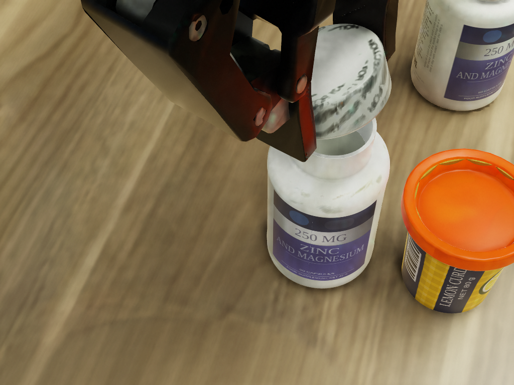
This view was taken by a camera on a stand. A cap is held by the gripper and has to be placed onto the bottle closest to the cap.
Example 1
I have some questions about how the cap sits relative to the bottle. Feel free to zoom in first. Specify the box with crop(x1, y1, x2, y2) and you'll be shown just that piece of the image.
crop(240, 0, 440, 200)
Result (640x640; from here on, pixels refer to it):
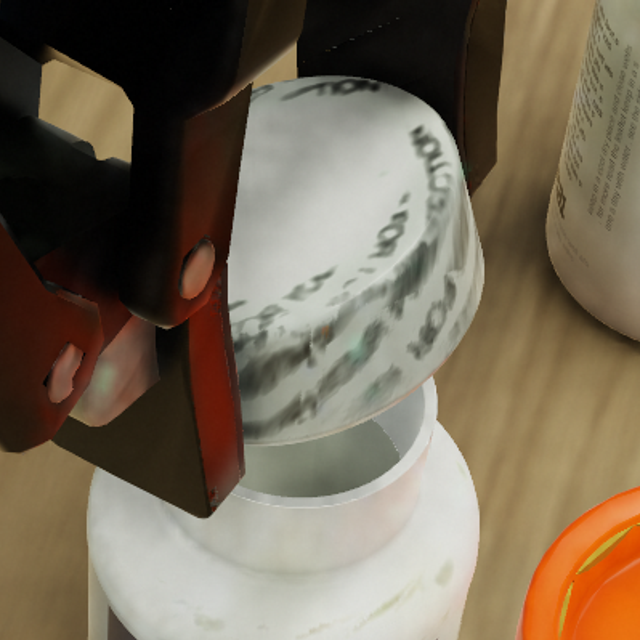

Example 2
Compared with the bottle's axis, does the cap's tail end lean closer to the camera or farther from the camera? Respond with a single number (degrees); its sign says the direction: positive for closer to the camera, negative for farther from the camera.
-5

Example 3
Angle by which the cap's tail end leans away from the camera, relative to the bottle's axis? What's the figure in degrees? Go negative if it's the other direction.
5
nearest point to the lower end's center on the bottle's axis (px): (303, 320)
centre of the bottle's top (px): (295, 394)
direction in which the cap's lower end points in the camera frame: [0.34, 0.63, 0.70]

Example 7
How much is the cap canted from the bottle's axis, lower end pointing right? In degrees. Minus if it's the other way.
20
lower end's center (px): (306, 320)
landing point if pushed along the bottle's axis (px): (298, 394)
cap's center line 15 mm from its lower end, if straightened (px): (317, 221)
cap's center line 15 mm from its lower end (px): (267, 215)
